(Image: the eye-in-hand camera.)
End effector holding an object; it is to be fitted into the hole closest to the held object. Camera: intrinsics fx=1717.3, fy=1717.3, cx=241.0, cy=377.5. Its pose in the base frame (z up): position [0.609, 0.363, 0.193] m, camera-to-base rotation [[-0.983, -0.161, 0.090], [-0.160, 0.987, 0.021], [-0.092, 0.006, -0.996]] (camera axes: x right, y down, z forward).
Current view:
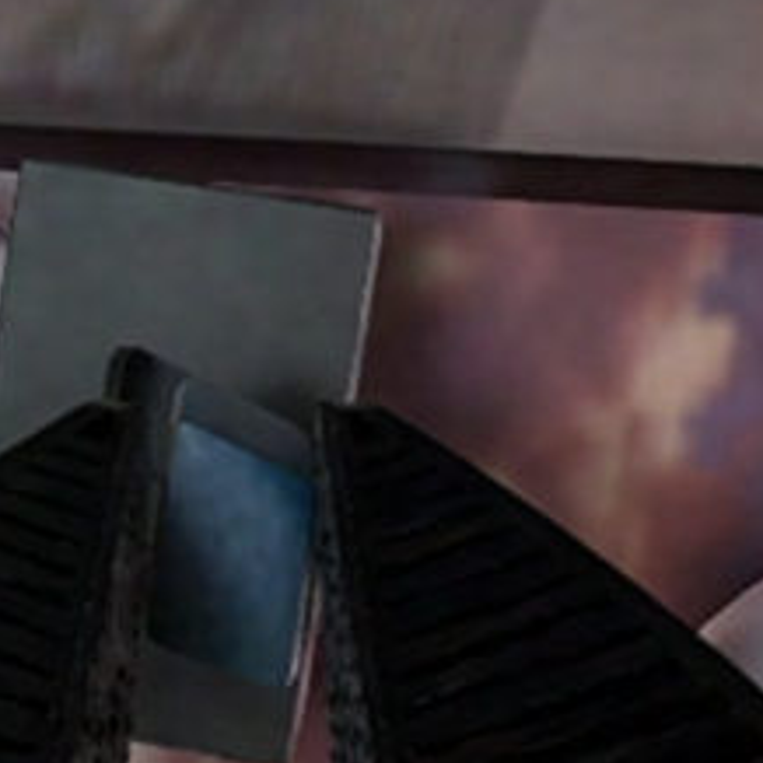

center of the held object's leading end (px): [236, 499]
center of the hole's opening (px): [176, 489]
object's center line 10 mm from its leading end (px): [234, 536]
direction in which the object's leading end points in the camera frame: [0.01, -0.23, 0.97]

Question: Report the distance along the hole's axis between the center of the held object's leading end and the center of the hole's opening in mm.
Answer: Hard to tell from nearly end-on: about 9 to 26 mm. A side view would settle it.
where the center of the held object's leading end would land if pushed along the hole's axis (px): [252, 486]
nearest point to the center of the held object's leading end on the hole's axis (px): [153, 501]

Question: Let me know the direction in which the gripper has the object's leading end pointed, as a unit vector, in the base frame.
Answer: [0.11, -0.21, -0.97]

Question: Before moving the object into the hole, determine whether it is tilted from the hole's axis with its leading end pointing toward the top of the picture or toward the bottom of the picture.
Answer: up

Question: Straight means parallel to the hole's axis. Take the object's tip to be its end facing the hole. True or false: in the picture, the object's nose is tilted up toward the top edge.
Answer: True

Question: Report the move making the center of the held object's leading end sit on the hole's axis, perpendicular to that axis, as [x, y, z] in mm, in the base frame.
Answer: [6.9, 1.4, 0.0]

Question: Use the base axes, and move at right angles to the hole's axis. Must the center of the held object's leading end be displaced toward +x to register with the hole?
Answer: yes

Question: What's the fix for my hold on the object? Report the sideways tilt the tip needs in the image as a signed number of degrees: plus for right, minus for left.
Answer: 5°
